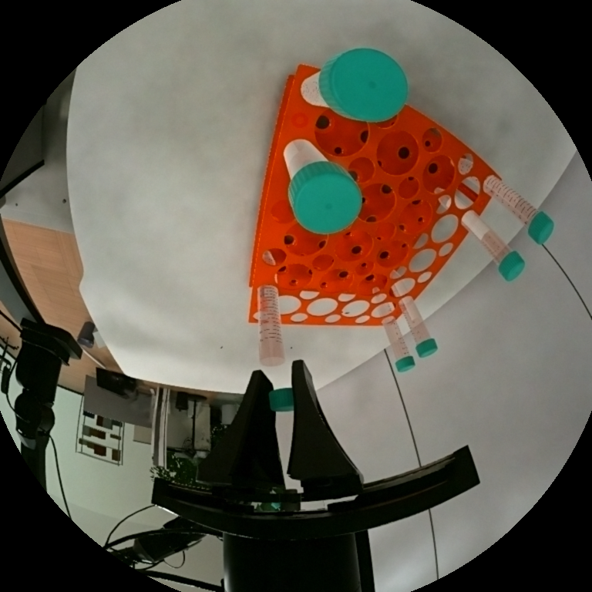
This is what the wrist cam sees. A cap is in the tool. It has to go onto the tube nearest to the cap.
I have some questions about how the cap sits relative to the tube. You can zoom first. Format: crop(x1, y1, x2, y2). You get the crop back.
crop(230, 330, 330, 430)
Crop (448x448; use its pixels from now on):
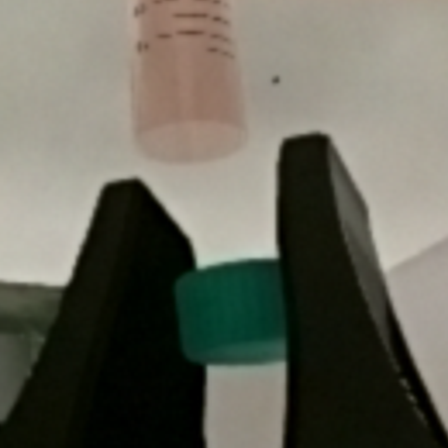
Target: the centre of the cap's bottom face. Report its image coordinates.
[251, 279]
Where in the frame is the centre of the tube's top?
[191, 144]
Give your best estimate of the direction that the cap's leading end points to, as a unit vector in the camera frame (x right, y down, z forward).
[-0.12, -0.76, 0.64]
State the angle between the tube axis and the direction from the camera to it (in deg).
68
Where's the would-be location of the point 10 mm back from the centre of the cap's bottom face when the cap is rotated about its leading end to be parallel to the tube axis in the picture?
[258, 349]
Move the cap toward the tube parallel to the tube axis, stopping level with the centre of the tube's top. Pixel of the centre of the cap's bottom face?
[237, 139]
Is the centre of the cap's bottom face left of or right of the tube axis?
Right
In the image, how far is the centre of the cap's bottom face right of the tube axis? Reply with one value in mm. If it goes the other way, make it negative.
7
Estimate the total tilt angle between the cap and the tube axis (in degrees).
1
